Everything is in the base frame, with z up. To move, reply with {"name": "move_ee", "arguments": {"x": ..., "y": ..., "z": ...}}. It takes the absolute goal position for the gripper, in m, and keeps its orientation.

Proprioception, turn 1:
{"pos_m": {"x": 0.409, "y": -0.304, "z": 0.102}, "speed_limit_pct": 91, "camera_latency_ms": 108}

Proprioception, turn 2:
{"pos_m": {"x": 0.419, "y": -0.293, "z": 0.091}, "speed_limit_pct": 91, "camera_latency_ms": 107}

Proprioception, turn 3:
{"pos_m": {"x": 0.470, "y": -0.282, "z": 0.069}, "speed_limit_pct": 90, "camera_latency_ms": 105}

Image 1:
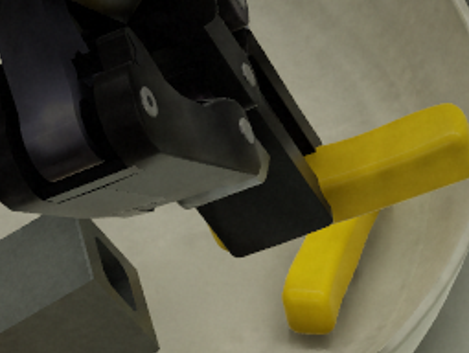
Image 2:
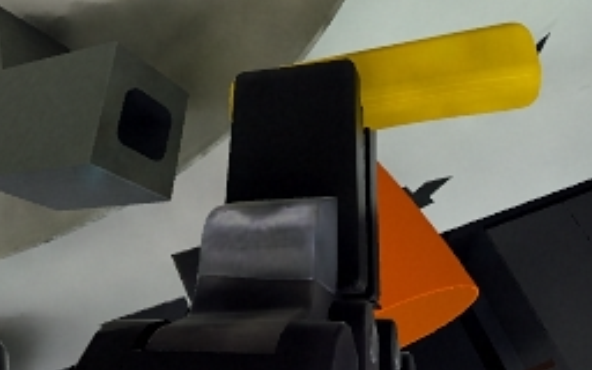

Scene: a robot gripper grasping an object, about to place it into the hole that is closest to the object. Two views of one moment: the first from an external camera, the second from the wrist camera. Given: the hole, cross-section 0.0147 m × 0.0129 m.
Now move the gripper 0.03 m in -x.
{"name": "move_ee", "arguments": {"x": 0.440, "y": -0.282, "z": 0.069}}
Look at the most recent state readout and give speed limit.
90%
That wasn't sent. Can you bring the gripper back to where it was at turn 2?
{"name": "move_ee", "arguments": {"x": 0.419, "y": -0.293, "z": 0.091}}
